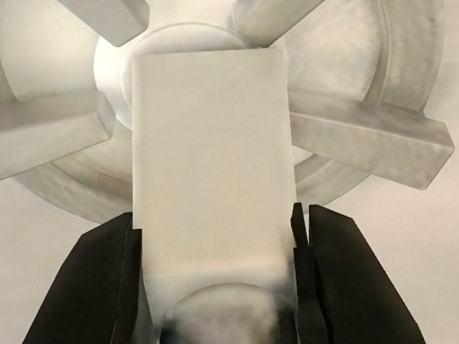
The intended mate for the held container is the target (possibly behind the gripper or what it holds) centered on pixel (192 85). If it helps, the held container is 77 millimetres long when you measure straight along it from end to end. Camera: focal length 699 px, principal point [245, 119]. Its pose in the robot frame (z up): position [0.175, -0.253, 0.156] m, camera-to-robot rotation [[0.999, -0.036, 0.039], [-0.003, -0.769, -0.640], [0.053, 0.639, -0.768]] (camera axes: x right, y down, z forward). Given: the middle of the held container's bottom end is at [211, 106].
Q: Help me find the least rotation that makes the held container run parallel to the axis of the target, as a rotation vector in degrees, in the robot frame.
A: [-4, -1, 0]

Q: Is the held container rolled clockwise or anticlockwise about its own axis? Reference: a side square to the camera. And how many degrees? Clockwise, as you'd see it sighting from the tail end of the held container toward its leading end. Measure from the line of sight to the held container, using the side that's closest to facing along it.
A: 1.1° anticlockwise

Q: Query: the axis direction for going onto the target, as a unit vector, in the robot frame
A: [0.00, 0.00, -1.00]

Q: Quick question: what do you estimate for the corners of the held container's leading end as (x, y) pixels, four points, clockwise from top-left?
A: [131, 54], [284, 45], [281, 150], [148, 158]

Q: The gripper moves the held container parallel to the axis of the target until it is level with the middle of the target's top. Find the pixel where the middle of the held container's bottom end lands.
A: [211, 84]

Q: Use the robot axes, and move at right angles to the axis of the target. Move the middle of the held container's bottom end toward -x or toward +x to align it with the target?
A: -x

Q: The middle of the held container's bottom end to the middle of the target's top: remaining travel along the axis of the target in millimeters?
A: 8.8 mm

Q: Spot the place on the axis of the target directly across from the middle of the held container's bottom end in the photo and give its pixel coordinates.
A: [192, 107]

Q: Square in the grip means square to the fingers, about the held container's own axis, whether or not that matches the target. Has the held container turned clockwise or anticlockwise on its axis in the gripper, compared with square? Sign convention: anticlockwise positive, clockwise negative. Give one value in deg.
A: -0.6

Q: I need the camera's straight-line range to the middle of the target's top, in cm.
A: 17.8 cm

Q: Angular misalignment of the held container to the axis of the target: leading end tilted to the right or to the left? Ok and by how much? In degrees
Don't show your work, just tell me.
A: 0.8° left

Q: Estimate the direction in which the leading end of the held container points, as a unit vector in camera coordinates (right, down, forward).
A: [-0.07, -0.69, 0.72]

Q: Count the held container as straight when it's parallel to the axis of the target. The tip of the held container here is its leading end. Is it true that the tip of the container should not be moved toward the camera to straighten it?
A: Yes

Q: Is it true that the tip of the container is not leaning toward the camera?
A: No
